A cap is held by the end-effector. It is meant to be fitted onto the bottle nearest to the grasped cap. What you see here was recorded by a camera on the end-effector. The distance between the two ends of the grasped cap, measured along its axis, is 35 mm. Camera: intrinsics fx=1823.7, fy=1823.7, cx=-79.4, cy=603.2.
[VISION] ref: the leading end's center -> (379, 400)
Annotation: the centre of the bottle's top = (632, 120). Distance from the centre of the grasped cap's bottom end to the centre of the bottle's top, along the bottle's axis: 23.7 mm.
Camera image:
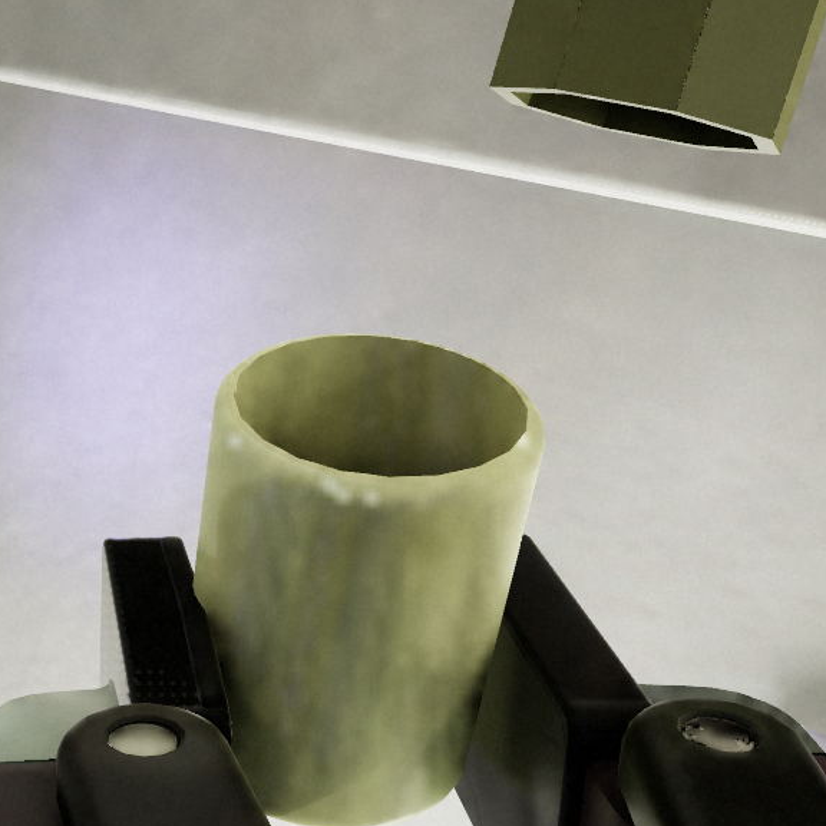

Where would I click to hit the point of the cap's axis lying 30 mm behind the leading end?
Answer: (334, 705)
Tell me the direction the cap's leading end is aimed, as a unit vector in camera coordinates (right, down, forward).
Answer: [-0.02, -0.81, -0.59]
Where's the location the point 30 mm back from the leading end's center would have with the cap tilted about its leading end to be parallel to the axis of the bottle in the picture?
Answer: (272, 764)
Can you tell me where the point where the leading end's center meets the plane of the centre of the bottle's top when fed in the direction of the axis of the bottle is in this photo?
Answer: (470, 88)
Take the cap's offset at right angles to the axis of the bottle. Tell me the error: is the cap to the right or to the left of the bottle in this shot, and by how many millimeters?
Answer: To the left, 12 millimeters
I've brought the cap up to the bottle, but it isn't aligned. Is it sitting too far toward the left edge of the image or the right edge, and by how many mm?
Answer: The left edge, 12 mm
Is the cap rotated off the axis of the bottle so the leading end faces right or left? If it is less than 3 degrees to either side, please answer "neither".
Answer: Left
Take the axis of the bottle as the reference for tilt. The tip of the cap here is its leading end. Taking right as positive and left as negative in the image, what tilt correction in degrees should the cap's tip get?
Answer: 6°
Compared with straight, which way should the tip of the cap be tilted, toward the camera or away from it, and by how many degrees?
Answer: Away from the camera, 26°
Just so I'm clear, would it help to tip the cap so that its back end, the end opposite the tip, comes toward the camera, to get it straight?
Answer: Yes
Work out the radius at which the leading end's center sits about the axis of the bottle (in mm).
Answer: 12 mm
